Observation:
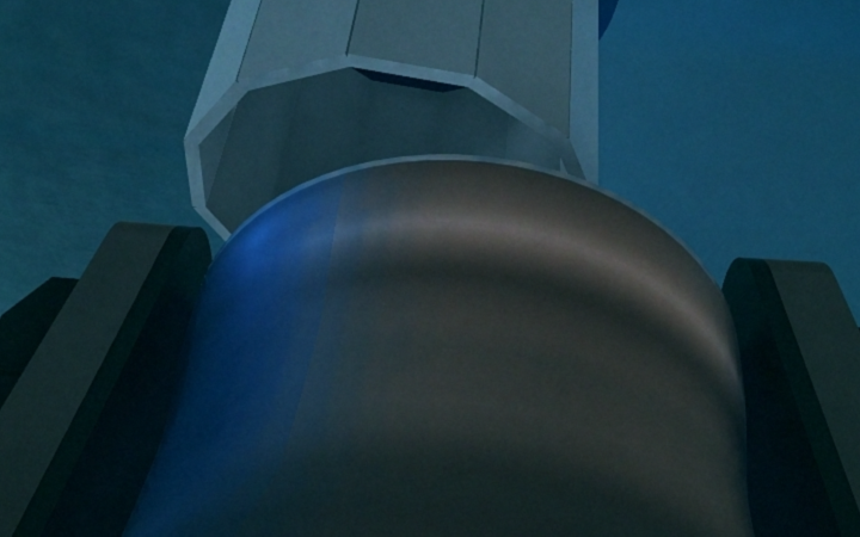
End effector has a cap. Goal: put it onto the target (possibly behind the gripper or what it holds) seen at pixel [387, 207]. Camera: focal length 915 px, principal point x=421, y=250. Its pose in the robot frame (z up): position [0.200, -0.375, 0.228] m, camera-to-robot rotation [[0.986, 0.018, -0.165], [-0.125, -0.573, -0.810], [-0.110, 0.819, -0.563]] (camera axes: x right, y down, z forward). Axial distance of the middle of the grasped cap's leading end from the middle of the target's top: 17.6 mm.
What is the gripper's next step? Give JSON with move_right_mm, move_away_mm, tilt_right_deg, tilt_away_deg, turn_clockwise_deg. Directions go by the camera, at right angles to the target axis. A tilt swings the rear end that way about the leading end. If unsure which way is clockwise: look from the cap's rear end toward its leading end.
{"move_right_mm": -8.6, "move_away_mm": 0.4, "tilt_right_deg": 1, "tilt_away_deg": 15, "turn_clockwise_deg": 0}

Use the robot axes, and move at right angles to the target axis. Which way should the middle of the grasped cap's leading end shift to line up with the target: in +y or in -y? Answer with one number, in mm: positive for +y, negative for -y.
+1.3

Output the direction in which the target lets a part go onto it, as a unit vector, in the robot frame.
[0.00, 0.00, -1.00]

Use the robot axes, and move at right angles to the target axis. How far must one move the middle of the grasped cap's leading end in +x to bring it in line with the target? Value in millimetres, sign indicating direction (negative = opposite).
-8.5

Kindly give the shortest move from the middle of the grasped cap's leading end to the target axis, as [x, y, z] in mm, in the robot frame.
[-8.5, 1.3, 0.0]
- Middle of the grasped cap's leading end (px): x=458, y=377
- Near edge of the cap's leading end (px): x=500, y=157
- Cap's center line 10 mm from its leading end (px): x=449, y=471
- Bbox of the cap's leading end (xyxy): [194, 154, 738, 530]
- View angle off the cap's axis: 48°
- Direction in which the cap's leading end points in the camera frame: [0.10, -0.64, 0.76]
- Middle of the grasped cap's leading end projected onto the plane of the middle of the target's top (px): x=474, y=216
